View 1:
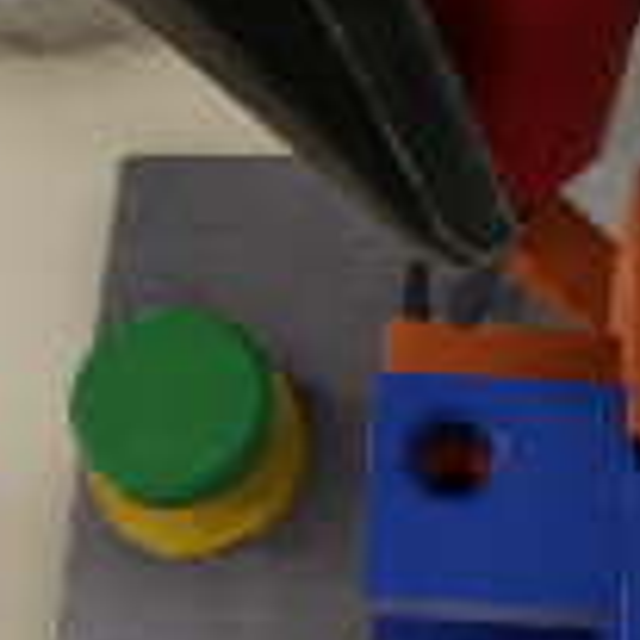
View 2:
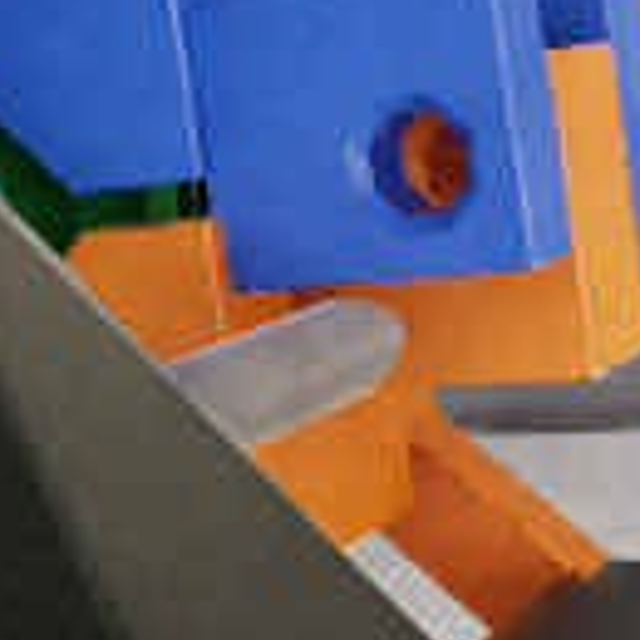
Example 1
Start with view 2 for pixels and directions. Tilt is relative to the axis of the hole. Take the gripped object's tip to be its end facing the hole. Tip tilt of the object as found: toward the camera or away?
As found, the tip is tilted 4° toward the camera.
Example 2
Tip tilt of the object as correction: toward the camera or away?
As correction, the tip should be tilted 4° away from the camera.
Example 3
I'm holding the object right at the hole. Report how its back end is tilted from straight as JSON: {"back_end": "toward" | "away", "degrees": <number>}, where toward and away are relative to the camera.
{"back_end": "away", "degrees": 4}
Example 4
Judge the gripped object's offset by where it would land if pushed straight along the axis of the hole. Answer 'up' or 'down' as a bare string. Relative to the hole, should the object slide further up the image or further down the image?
up
